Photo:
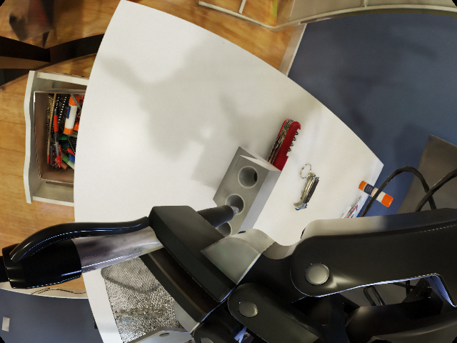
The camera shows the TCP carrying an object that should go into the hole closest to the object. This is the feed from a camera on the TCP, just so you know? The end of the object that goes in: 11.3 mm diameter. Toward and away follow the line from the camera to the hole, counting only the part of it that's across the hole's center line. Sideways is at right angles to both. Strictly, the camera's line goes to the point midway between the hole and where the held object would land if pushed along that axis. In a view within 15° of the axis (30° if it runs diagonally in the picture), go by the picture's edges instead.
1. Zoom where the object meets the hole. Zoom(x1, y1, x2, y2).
zoom(190, 170, 290, 270)
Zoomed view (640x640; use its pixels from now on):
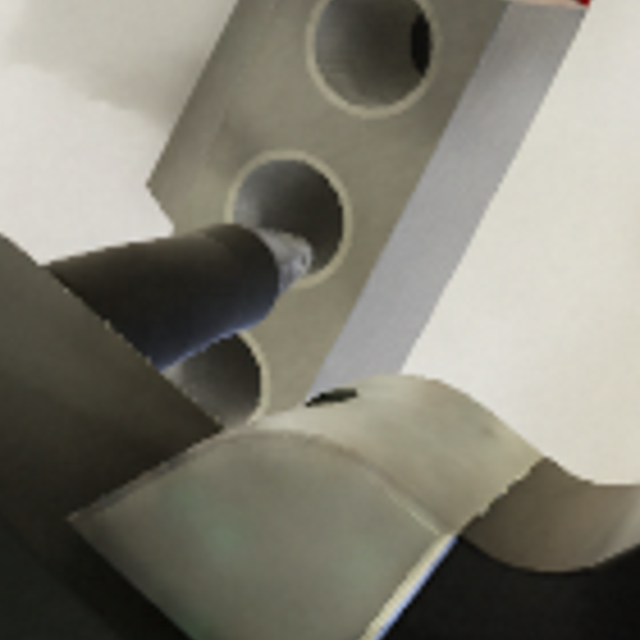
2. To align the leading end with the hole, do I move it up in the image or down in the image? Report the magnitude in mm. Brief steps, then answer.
Leading end at [295, 253], hole at [287, 219]
Gap along the axis ≈ 0.6 mm
Pushed straight in, it lands at [297, 253]
Its miss has a component of 35.1 px down in the image
Scale that way ≈ 8.51 px/mm
Offset = 35.1 / 8.51 = 4.1 mm
Answer: 4.1 mm up
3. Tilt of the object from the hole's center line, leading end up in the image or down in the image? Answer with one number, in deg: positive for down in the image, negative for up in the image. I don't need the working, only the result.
0
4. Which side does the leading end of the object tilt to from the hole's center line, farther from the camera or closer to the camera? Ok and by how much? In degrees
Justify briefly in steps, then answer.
Leading end at [295, 253]
30 mm back along its center line: [184, 292]
If it were straight, that would be at [162, 301]
The difference has a component of 23.6 px closer to the camera
At about 8.88 px/mm, that's 23.6 / 8.88 = 2.7 mm
Its tail end leans asin(2.7 / 30) = 5° that way, so its leading end points farther from the camera
Answer: 5° farther
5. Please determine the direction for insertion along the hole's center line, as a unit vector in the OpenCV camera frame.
[0.46, 0.02, 0.89]
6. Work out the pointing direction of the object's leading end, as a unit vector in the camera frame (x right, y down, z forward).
[0.38, 0.06, 0.92]
